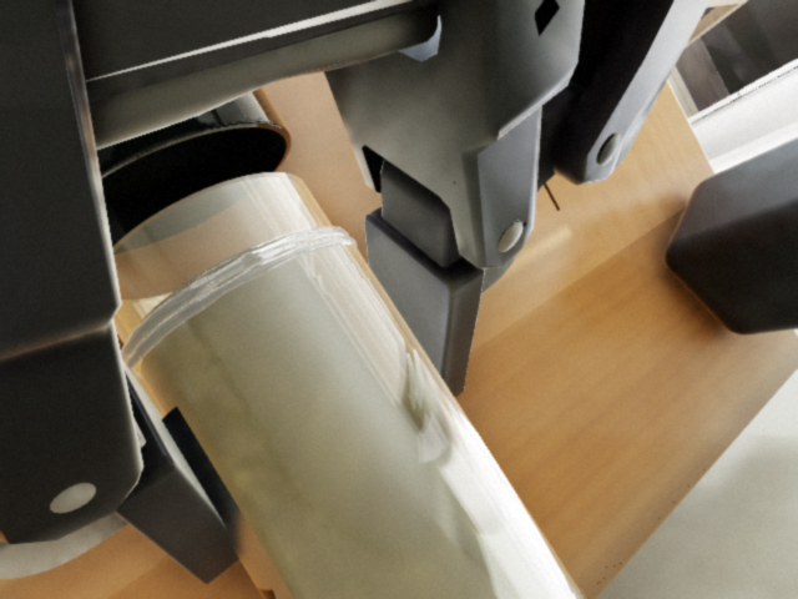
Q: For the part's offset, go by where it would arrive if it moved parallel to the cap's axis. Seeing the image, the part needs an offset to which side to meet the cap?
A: The left
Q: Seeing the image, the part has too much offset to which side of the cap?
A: The right
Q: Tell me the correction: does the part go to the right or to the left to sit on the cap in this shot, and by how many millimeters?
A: To the left, 0.7 millimeters
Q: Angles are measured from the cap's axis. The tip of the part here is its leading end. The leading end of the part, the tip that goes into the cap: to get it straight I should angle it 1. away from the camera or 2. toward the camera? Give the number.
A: 2
